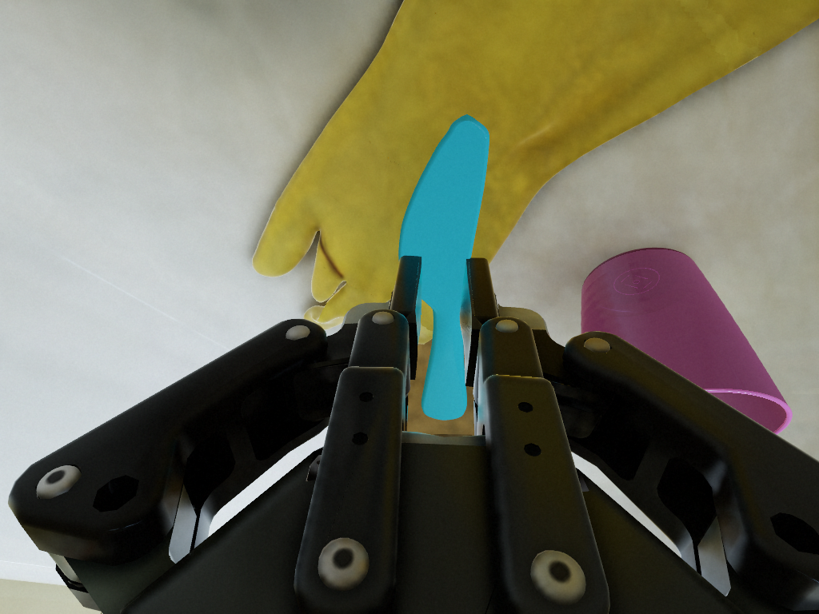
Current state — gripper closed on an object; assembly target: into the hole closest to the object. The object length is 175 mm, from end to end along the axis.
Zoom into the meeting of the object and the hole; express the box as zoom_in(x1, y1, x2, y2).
zoom_in(380, 340, 520, 480)
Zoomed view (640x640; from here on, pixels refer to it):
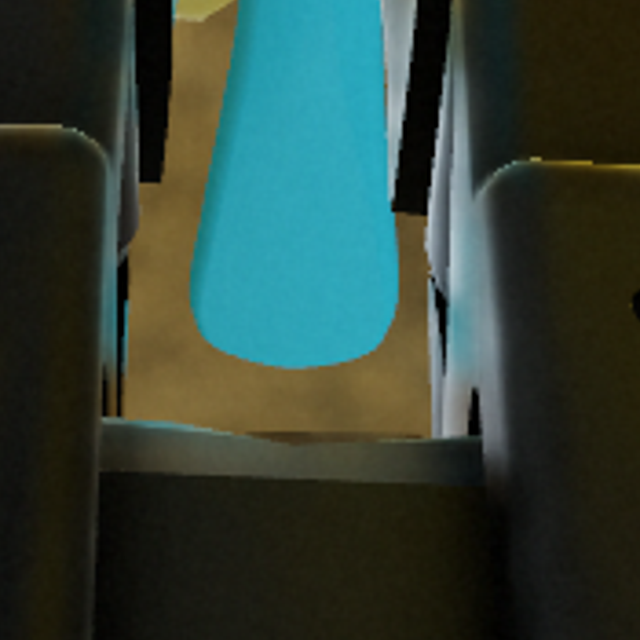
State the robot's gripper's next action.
Swing the object's rear end 8° left and 2° to the far side, pivoting on its leading end. Move the object 1.2 mm right and 7.7 mm to the near side. Then guide it straight in.
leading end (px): (288, 350)
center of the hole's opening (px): (331, 458)
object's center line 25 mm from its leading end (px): (293, 261)
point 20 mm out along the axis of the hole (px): (313, 397)
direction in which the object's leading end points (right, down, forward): [0.04, 0.59, 0.81]
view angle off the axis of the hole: 21°
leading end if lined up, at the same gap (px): (316, 407)
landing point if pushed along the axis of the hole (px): (305, 404)
